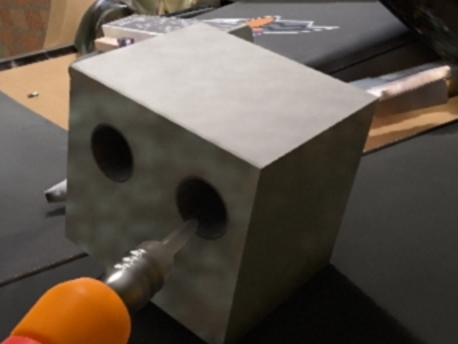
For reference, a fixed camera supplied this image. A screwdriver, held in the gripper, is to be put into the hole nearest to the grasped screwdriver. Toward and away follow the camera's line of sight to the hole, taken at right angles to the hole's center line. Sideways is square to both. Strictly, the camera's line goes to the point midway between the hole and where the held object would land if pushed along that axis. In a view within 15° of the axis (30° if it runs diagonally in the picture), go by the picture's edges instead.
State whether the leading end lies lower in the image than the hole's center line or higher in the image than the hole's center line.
lower
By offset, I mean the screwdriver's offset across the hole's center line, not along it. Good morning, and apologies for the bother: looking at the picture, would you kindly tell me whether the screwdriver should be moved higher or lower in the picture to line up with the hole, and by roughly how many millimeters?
Higher, by 2 mm
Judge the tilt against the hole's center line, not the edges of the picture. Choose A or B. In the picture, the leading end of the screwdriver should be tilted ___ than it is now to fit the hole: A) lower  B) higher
A
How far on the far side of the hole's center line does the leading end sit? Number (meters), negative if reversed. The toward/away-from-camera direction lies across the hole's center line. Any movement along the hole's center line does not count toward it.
0.001
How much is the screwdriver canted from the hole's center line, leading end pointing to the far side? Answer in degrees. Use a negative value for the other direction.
9
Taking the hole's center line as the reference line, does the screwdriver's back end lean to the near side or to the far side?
near side
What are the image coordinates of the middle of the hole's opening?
(201, 208)
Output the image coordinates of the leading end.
(197, 220)
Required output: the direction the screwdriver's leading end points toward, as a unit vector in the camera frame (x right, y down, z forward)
[0.51, -0.36, 0.78]
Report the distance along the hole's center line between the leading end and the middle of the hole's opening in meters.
0.002 m
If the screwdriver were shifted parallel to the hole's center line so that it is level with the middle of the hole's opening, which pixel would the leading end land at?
(201, 217)
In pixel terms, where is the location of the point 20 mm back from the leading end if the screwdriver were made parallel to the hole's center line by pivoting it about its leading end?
(131, 261)
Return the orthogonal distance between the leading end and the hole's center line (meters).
0.002 m
